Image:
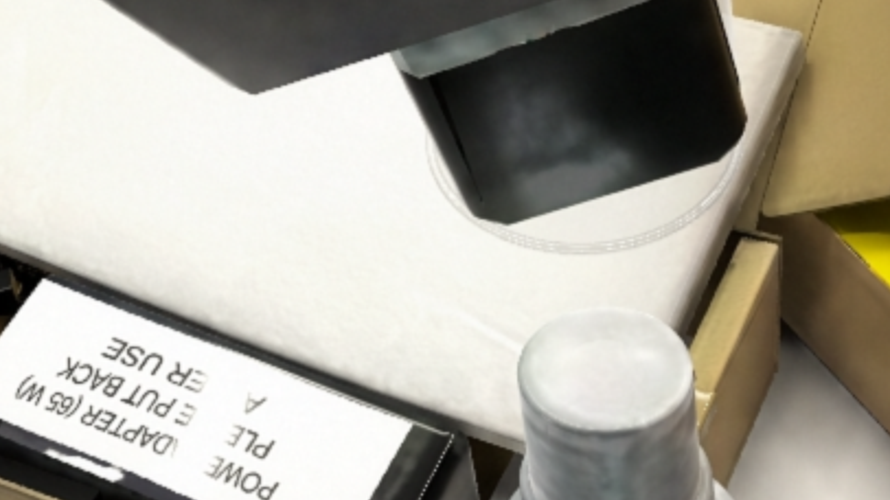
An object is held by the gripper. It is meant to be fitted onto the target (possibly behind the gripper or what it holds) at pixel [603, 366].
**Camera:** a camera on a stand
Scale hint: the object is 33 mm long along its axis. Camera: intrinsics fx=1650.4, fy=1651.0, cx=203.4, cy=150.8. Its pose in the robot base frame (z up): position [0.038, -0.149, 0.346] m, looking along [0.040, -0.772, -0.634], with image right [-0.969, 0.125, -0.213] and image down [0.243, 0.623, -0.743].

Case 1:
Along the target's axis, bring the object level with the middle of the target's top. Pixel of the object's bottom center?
(603, 378)

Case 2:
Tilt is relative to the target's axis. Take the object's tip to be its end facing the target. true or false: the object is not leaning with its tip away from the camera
false

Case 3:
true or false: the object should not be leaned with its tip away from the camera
true

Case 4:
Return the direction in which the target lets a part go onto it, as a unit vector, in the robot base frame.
[0.00, 0.00, -1.00]

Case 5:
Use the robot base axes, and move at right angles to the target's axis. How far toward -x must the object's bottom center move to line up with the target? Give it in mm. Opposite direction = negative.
0

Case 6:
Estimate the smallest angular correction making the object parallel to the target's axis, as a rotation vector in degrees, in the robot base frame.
[6, 0, 0]

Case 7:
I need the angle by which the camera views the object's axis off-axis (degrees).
43°

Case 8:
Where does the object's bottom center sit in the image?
(581, 135)

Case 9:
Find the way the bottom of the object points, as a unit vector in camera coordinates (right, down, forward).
[0.19, 0.67, 0.72]

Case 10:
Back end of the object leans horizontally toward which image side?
Right

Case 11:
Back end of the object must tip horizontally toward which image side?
Left

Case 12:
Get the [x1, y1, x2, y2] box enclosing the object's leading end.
[426, 28, 743, 256]

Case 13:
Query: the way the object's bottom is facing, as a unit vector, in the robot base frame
[0.01, -0.11, -0.99]

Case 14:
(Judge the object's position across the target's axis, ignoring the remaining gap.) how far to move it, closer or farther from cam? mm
farther, 2 mm

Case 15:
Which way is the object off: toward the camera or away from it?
Toward the camera, 2 mm.

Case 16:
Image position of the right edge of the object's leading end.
(742, 125)
